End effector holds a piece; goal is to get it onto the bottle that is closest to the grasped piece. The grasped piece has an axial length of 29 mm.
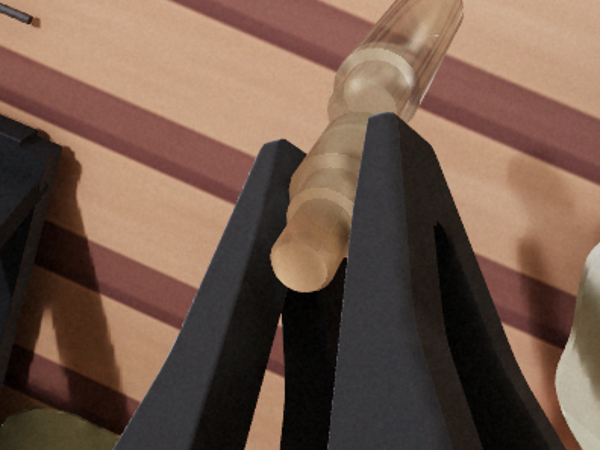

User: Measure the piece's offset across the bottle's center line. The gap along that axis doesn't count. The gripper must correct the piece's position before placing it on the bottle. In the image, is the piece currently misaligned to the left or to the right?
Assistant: To the right
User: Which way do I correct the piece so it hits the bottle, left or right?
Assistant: left
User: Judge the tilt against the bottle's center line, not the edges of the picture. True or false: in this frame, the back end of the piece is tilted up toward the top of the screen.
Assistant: False
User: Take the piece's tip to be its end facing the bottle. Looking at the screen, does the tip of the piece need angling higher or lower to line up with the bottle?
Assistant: Lower
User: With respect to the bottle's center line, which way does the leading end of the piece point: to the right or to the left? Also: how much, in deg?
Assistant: Right, 3 degrees
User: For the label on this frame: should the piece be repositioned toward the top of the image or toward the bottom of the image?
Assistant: Top
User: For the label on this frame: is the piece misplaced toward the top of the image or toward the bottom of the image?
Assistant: Bottom
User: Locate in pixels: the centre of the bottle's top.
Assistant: (362, 113)
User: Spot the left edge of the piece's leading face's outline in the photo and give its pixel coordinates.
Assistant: (318, 151)
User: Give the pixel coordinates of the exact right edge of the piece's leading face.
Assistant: (413, 161)
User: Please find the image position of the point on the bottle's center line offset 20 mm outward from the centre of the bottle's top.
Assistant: (327, 163)
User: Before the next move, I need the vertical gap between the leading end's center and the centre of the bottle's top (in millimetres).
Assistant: 4 mm
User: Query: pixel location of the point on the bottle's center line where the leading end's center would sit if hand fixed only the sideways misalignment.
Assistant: (356, 122)
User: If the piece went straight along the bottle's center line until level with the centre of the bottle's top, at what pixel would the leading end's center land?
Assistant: (371, 146)
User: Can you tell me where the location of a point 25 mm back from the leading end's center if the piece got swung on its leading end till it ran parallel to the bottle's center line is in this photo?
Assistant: (320, 231)
